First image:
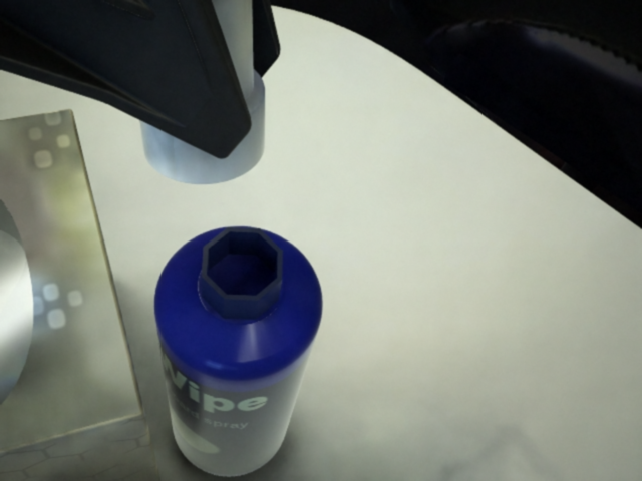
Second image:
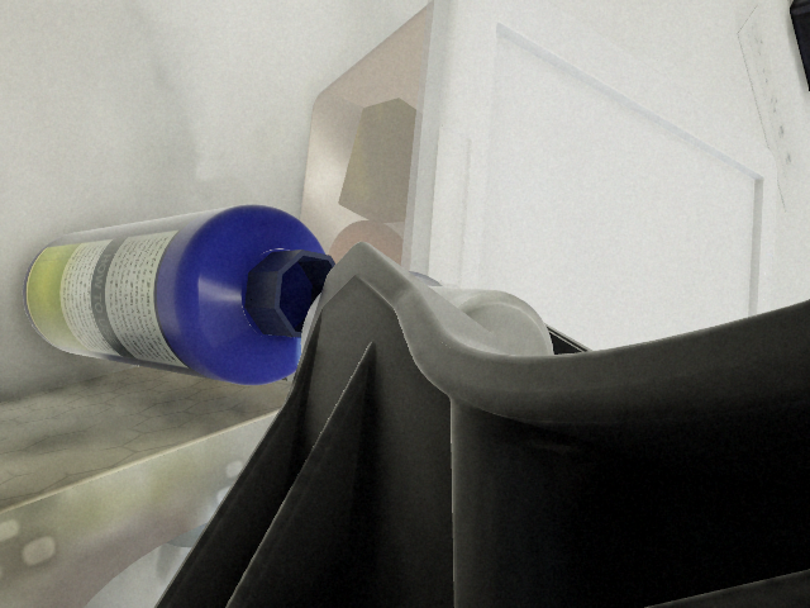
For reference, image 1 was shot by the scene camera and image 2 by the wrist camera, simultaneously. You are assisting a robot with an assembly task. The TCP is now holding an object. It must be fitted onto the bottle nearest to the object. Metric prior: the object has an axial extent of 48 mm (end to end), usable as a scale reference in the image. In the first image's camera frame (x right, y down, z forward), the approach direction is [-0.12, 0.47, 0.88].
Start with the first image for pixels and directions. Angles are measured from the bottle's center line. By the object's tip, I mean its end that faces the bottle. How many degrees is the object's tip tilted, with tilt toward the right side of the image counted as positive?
3°

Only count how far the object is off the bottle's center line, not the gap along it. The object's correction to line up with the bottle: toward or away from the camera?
Toward

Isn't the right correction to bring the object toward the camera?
Yes

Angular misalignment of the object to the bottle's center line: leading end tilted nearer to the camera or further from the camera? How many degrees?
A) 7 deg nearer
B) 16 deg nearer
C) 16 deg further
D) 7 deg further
B

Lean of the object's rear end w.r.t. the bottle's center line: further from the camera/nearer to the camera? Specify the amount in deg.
further, 16 deg

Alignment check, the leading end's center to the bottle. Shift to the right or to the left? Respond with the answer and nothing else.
right

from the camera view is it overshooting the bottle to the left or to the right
to the left

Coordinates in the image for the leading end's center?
(204, 146)

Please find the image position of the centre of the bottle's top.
(242, 263)

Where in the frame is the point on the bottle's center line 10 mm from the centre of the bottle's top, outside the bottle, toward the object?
(243, 246)

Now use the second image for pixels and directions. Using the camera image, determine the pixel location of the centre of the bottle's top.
(312, 295)

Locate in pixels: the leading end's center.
(367, 341)

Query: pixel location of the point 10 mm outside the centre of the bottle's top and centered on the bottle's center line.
(336, 295)

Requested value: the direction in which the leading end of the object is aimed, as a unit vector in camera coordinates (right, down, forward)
[-0.46, -0.04, 0.89]

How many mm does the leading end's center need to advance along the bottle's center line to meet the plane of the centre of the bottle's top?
37.4 mm

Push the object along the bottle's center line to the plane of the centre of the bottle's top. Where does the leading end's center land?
(266, 333)

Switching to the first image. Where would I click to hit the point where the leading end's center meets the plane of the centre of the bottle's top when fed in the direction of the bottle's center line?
(205, 221)
